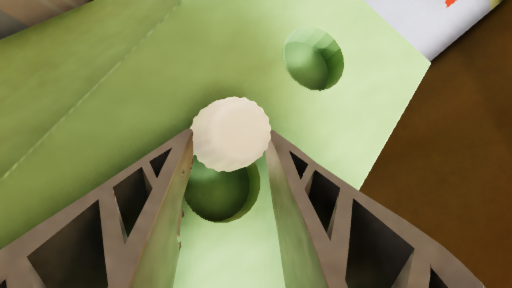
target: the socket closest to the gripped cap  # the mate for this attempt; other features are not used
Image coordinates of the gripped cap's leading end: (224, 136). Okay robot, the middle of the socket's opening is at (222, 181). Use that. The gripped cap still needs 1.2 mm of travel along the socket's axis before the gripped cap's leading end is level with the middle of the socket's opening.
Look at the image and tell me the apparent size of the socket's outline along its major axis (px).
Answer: 80 px
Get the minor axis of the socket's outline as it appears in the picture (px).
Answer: 78 px
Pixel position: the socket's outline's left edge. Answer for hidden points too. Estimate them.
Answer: (181, 180)
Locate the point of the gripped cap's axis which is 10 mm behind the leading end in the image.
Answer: (235, 132)
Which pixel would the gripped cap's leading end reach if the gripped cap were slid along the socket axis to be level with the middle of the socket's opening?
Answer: (223, 137)
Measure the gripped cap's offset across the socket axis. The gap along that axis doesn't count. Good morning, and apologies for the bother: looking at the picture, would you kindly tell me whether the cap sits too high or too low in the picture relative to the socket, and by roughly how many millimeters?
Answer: Too high, by 9.8 mm
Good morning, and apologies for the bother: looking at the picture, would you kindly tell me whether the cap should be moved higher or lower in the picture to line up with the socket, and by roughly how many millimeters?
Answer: Lower, by 9.8 mm
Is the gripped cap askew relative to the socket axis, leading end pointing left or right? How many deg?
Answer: 0 degrees
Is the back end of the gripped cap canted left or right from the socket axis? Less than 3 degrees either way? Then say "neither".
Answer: neither
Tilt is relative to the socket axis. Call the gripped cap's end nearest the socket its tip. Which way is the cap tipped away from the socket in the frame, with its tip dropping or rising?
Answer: rising
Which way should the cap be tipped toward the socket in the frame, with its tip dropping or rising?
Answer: dropping
